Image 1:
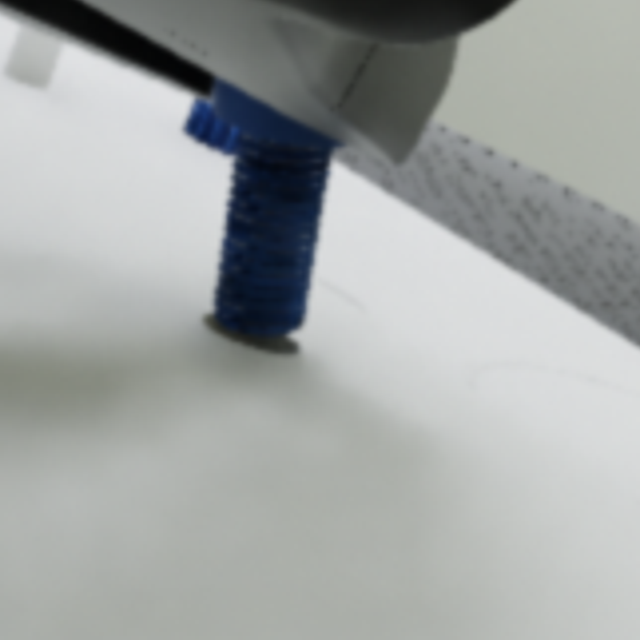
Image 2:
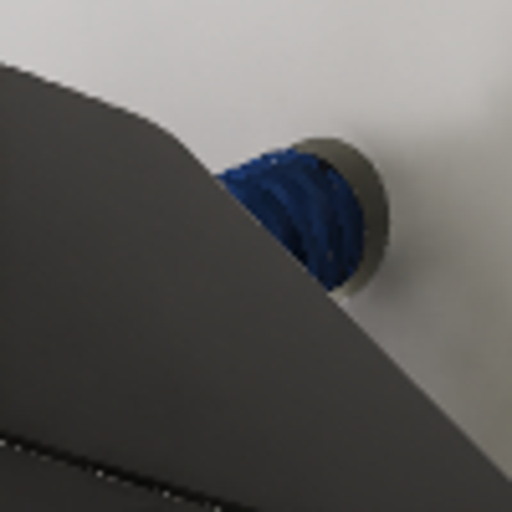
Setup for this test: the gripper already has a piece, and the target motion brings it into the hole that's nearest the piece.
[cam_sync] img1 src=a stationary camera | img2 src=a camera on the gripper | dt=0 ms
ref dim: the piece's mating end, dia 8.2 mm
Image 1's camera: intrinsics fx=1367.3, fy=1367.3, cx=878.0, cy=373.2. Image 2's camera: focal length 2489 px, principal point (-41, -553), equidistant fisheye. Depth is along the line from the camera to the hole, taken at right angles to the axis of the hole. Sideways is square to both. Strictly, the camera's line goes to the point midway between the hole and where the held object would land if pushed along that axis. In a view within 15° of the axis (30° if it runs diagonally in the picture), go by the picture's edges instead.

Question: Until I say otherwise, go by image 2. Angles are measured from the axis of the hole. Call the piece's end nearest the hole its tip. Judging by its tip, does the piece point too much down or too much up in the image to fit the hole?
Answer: up

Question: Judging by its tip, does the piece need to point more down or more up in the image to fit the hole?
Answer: down

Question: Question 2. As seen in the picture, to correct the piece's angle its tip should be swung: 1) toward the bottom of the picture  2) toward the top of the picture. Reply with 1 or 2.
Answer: 1

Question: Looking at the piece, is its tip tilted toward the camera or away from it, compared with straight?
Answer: away

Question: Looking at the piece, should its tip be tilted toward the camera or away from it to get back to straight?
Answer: toward

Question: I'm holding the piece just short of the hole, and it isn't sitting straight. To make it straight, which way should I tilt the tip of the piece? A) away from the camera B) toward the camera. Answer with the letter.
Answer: B
